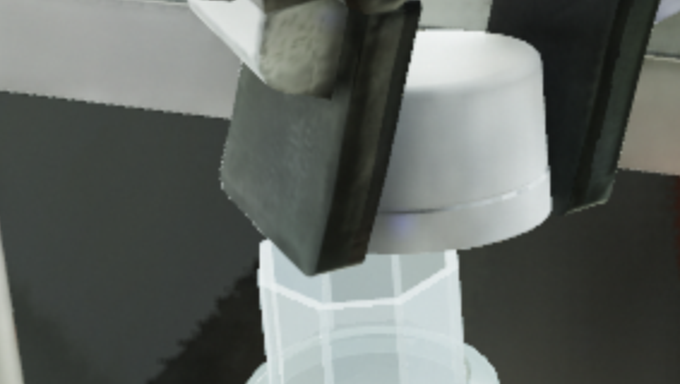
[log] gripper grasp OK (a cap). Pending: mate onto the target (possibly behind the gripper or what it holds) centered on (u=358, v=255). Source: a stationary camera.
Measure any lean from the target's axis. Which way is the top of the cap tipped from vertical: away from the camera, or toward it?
away
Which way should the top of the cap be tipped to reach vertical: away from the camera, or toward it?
toward
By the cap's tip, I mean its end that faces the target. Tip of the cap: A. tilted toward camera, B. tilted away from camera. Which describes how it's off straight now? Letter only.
A
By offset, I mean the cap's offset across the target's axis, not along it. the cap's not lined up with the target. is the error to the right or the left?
to the right
